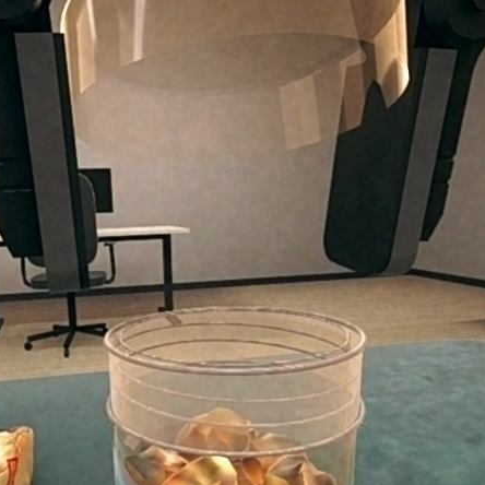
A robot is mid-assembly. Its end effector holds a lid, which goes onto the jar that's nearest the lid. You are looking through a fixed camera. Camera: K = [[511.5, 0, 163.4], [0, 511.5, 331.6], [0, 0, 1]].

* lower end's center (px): (230, 117)
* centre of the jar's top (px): (231, 330)
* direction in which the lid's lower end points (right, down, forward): [0.07, 1.00, 0.06]
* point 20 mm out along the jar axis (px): (230, 236)
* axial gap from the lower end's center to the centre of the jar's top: 40.7 mm
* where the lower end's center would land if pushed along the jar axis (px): (231, 347)

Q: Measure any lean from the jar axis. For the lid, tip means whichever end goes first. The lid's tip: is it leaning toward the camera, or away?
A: toward

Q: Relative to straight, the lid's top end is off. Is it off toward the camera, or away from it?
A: away

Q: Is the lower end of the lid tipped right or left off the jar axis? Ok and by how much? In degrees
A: right, 3.4°

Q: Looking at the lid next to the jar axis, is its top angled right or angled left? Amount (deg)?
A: left, 3.4°

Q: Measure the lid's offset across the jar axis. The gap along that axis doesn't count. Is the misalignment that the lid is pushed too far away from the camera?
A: No

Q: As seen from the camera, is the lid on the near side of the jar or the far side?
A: near
